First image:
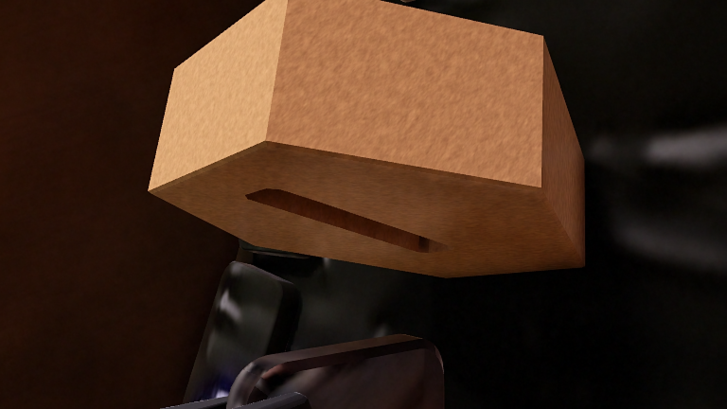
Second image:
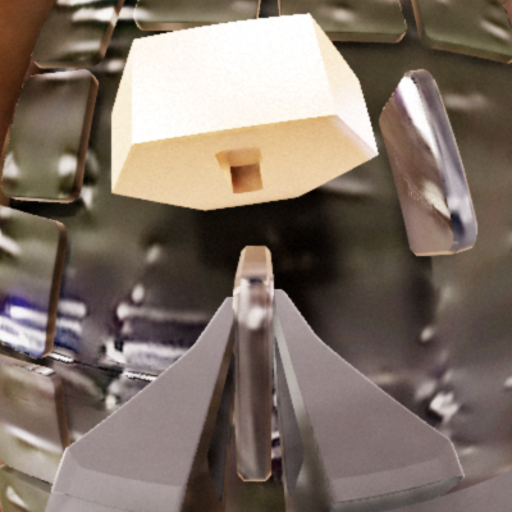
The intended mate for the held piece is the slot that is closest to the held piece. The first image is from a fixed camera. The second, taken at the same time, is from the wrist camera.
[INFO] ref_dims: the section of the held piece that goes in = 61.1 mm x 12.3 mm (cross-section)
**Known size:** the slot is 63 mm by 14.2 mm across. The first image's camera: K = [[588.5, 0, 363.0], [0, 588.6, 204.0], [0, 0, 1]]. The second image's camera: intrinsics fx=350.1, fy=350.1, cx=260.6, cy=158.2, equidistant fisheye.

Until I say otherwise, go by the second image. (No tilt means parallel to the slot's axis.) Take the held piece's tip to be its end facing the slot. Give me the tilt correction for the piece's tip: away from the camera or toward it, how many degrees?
Away from the camera, 14°

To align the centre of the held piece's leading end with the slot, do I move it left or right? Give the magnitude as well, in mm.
right, 0.2 mm

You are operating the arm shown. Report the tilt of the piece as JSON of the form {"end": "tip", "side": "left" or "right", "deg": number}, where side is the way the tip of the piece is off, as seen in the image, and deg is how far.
{"end": "tip", "side": "right", "deg": 8}

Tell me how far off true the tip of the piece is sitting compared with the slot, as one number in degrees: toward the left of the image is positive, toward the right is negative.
-8°

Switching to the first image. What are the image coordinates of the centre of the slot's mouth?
(359, 225)

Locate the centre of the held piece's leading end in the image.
(347, 345)

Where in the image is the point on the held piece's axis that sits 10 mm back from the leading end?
(347, 387)

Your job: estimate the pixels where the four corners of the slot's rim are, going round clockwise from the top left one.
(239, 196), (273, 186), (459, 249), (422, 253)

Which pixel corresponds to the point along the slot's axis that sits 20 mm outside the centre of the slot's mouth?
(351, 302)

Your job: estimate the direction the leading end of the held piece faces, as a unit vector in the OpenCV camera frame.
[0.01, -1.00, 0.02]

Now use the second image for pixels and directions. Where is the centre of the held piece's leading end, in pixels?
(255, 256)

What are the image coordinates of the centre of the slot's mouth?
(244, 175)

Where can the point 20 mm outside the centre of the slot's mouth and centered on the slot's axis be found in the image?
(251, 228)

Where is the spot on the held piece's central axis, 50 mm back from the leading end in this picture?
(255, 374)

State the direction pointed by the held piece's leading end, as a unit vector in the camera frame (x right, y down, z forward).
[0.00, -1.00, 0.05]

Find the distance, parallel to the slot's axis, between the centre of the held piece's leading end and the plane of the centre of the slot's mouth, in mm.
30.5 mm

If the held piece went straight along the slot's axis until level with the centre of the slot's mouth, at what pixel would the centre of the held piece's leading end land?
(243, 175)

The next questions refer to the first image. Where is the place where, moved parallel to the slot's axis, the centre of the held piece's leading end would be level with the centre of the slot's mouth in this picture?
(360, 225)

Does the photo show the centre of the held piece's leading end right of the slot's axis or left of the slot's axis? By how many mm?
right, 0.2 mm

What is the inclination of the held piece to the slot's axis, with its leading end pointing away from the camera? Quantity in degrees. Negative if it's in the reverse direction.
-15
